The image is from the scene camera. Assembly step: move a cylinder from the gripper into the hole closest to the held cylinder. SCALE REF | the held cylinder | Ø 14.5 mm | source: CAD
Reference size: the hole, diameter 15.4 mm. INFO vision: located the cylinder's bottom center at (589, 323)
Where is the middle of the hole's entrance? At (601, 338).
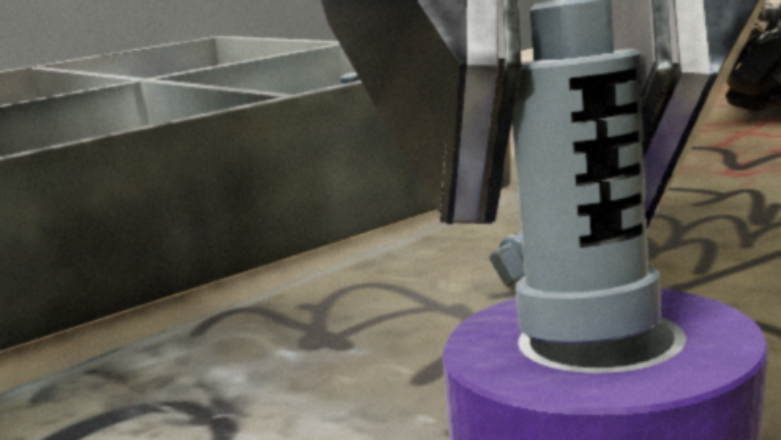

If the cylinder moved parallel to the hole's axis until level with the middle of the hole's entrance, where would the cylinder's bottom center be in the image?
(589, 350)

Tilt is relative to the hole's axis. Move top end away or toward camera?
toward

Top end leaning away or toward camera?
away

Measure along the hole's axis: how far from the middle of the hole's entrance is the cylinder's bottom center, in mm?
2.9 mm

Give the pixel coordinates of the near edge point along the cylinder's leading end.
(588, 344)

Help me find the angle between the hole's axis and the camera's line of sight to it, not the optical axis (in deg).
67.5

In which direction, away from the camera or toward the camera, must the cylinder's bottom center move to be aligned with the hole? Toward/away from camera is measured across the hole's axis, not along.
Away

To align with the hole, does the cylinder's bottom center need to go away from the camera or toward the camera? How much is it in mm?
3.1 mm away

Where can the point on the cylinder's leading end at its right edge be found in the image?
(661, 318)

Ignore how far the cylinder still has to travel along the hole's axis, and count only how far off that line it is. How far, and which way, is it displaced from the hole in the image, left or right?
1.2 mm left

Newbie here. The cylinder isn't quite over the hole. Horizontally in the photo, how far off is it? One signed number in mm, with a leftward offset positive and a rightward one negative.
+1.2 mm

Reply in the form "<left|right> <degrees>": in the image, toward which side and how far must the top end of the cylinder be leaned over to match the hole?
right 3.0

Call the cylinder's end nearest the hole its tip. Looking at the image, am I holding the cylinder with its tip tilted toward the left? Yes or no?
No

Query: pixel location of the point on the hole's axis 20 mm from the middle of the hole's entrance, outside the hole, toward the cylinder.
(600, 149)

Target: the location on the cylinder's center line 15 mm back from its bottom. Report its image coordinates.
(580, 176)
